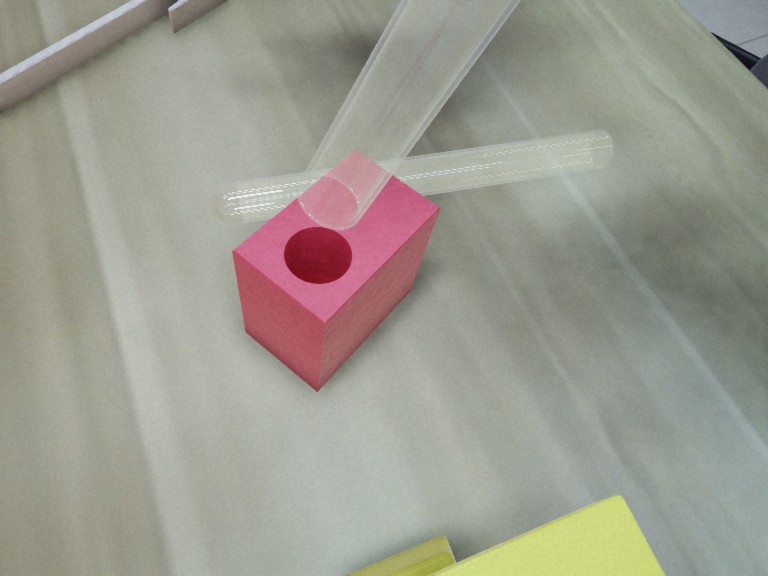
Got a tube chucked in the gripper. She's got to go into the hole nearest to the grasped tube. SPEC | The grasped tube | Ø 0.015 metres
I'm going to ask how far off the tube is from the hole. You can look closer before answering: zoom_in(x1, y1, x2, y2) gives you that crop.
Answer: zoom_in(120, 0, 570, 450)
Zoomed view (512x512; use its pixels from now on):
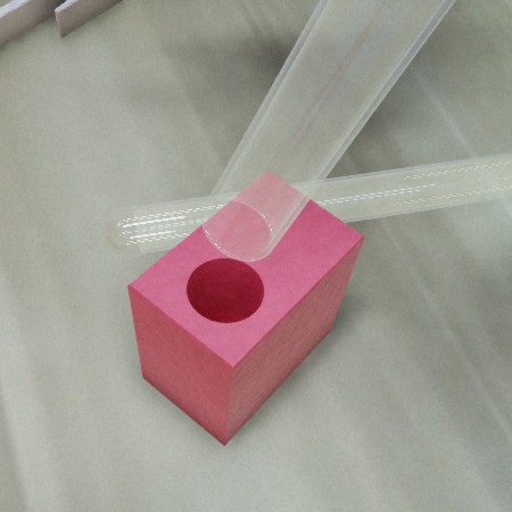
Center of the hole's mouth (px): [225, 289]
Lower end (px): [238, 229]
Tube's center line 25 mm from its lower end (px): [298, 136]
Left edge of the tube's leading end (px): [200, 216]
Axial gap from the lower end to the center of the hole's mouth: 1.82 cm
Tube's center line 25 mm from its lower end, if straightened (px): [247, 127]
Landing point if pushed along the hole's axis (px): [233, 282]
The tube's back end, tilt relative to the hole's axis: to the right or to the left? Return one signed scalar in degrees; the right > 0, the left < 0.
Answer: 19
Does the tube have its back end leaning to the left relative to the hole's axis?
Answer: No
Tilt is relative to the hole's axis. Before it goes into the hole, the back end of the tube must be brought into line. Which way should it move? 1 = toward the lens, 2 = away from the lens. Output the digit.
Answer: 1
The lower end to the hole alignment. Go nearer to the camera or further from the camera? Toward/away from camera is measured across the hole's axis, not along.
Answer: Nearer
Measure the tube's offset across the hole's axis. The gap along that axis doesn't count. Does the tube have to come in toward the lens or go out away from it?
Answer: in
